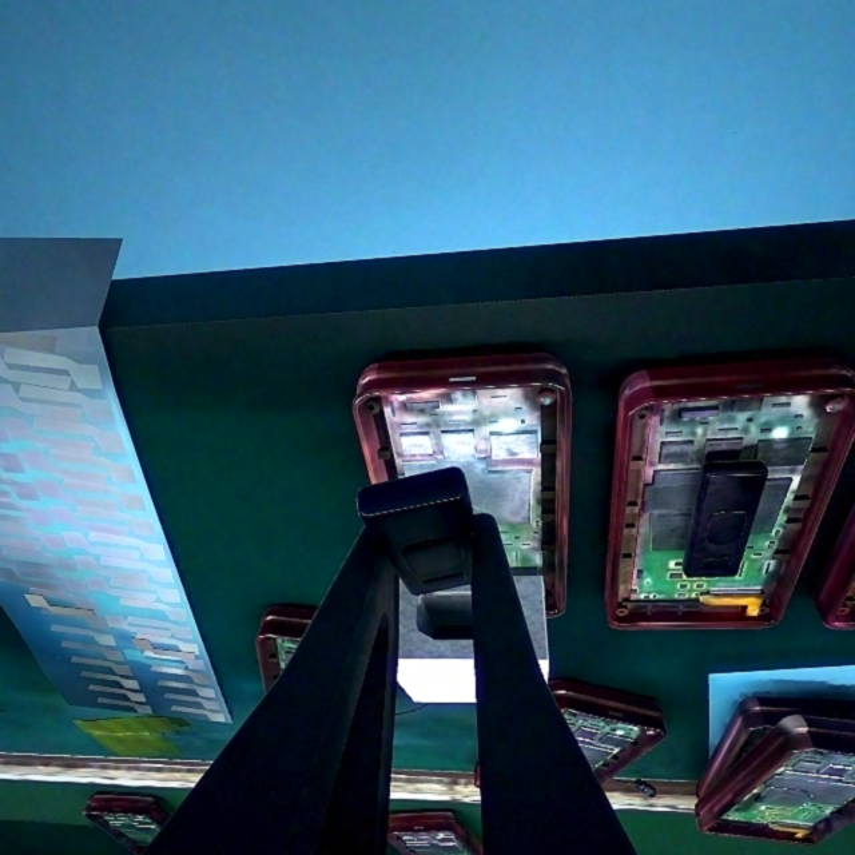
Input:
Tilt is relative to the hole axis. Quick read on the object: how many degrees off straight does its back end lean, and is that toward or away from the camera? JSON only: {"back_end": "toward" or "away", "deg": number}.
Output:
{"back_end": "toward", "deg": 5}
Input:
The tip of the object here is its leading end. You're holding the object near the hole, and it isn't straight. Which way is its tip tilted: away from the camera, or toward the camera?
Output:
away
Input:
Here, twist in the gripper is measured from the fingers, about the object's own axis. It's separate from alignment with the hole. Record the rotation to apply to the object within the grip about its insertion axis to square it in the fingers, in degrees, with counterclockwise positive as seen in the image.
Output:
-11°
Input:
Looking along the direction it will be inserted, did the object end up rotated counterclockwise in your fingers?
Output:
Yes
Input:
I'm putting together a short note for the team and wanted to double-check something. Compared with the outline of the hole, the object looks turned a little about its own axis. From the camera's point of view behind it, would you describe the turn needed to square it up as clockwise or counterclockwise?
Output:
Clockwise
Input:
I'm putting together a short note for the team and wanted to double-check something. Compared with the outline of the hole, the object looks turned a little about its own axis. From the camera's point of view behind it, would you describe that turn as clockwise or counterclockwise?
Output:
Counterclockwise
